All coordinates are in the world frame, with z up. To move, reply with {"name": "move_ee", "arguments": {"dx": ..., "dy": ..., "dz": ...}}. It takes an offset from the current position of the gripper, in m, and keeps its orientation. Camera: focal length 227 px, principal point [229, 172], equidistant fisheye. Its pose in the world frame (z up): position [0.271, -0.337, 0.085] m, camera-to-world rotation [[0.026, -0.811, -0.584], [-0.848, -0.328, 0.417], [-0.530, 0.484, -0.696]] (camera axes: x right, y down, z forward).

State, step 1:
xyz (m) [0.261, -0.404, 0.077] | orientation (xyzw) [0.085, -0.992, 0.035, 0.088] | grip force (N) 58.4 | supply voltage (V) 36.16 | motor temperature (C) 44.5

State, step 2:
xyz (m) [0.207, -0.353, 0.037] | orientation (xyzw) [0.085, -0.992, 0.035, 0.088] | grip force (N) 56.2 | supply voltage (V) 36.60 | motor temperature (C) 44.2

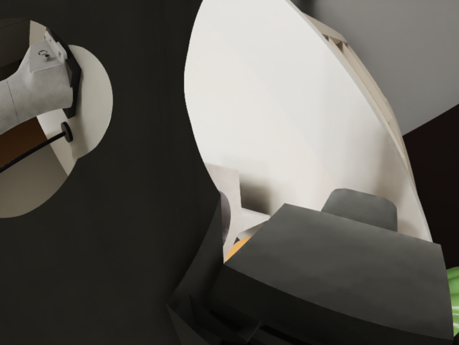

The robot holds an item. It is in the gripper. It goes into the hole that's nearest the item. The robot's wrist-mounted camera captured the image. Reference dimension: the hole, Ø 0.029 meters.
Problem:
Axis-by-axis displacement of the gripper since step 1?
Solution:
[-0.054, 0.051, -0.040]

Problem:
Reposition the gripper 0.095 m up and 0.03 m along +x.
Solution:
{"name": "move_ee", "arguments": {"dx": 0.030, "dy": 0.000, "dz": 0.095}}

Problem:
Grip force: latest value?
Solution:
56.2 N

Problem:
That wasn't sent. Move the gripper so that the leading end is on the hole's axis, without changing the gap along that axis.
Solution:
{"name": "move_ee", "arguments": {"dx": 0.013, "dy": 0.002, "dz": 0.004}}
